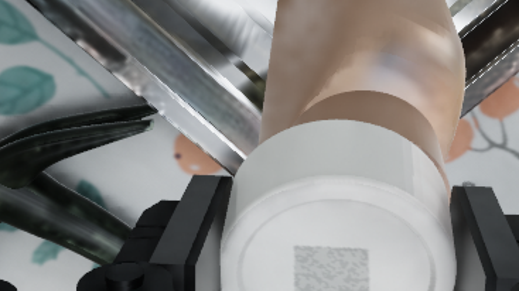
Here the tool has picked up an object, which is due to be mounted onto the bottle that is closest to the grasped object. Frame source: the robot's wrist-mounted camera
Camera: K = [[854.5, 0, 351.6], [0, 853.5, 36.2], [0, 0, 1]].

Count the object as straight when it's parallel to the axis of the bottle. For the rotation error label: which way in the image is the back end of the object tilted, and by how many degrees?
Left, 2°

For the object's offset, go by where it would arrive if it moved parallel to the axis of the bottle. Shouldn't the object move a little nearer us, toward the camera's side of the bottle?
No

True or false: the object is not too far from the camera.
True

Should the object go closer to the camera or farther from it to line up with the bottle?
Farther

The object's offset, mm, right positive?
-5.3 mm

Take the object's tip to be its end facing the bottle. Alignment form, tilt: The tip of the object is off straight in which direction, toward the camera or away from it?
The tip is off straight by 4° toward the camera.

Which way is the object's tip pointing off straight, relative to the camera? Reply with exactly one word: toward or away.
toward

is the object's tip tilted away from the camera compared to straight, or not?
no
